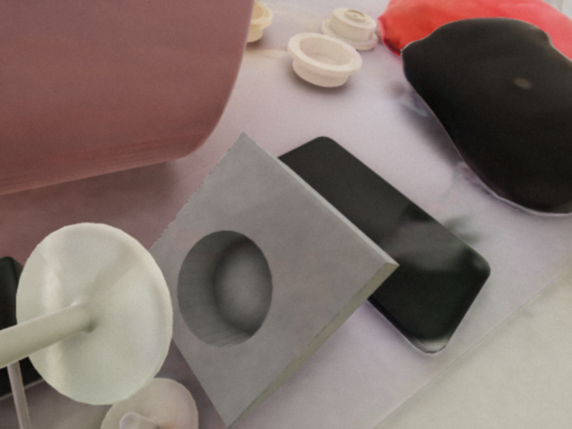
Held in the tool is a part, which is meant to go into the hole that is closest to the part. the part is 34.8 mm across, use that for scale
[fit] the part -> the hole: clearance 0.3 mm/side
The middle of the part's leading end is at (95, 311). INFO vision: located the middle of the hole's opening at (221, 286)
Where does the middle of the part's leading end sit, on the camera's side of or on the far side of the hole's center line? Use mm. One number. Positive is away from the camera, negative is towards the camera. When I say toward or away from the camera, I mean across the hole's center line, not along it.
1.9
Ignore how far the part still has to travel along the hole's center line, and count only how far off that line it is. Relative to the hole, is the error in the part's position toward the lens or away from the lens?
Away from the lens
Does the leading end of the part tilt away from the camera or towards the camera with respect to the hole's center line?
away
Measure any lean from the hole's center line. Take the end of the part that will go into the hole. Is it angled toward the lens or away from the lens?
Away from the lens
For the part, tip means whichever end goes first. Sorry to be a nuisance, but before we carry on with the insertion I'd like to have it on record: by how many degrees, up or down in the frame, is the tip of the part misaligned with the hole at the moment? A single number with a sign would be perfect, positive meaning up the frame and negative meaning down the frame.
+13°
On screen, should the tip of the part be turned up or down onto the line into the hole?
down
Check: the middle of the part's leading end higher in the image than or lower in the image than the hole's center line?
lower
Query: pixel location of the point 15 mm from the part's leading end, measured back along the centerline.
(12, 344)
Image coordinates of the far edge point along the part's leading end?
(27, 320)
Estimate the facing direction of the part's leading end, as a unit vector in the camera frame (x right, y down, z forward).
[0.22, -0.02, 0.97]
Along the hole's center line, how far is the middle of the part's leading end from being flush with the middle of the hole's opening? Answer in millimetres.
39.4 mm
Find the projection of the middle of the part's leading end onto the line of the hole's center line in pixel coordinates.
(102, 296)
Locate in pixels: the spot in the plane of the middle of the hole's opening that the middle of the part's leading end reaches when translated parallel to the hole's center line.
(216, 296)
